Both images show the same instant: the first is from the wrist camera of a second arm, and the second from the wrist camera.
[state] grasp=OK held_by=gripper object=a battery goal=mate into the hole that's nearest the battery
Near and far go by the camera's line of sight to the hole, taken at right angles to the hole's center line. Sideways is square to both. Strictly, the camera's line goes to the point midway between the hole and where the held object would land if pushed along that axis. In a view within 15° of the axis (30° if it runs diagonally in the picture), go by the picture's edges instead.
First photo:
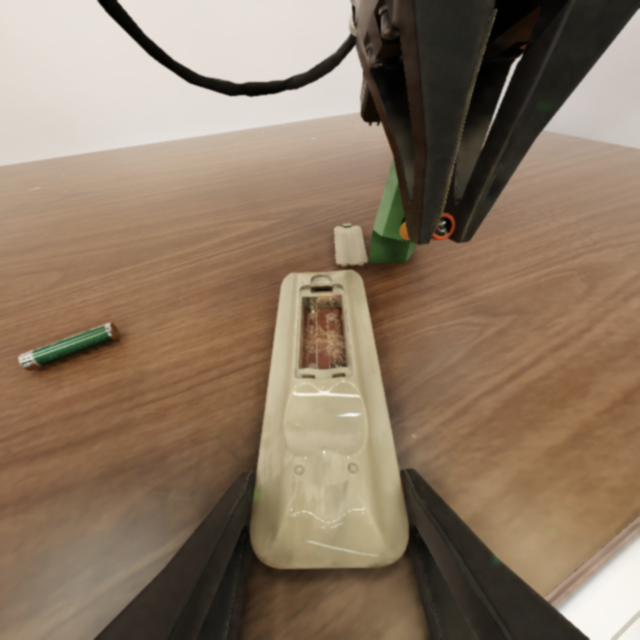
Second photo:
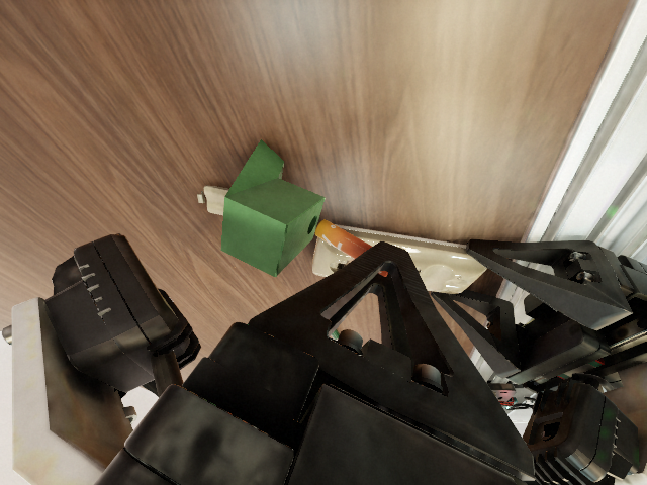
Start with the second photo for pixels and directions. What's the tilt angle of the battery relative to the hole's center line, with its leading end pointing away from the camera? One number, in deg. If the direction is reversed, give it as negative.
7
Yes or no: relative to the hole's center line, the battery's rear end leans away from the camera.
No
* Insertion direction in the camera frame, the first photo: [0.01, -0.45, 0.89]
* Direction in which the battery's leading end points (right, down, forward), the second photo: [-0.82, -0.49, 0.29]
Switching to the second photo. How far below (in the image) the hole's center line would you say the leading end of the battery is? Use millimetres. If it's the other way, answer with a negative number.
0
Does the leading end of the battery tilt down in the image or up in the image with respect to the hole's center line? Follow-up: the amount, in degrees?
6 deg up
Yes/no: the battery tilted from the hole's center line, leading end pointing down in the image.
No
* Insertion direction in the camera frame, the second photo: [-0.90, -0.41, 0.17]
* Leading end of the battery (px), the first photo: (408, 230)
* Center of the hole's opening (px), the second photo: (312, 224)
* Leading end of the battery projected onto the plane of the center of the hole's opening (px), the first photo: (406, 229)
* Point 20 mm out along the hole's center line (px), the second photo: (346, 240)
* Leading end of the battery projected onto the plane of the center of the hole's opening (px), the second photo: (314, 224)
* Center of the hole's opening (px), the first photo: (410, 224)
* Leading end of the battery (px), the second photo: (320, 227)
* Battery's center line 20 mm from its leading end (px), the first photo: (421, 229)
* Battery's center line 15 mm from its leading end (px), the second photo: (343, 240)
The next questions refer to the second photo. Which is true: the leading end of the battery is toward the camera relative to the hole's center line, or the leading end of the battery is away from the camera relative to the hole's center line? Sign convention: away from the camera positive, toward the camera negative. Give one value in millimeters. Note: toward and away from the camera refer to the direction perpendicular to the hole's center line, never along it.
3
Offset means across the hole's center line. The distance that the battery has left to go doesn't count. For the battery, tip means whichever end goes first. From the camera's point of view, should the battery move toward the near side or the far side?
Toward the near side.
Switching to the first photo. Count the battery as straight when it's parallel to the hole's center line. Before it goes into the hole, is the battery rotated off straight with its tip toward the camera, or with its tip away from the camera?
It's rotated with its tip away from the camera.
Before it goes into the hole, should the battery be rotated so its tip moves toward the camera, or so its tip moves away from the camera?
It should be rotated so its tip moves toward the camera.
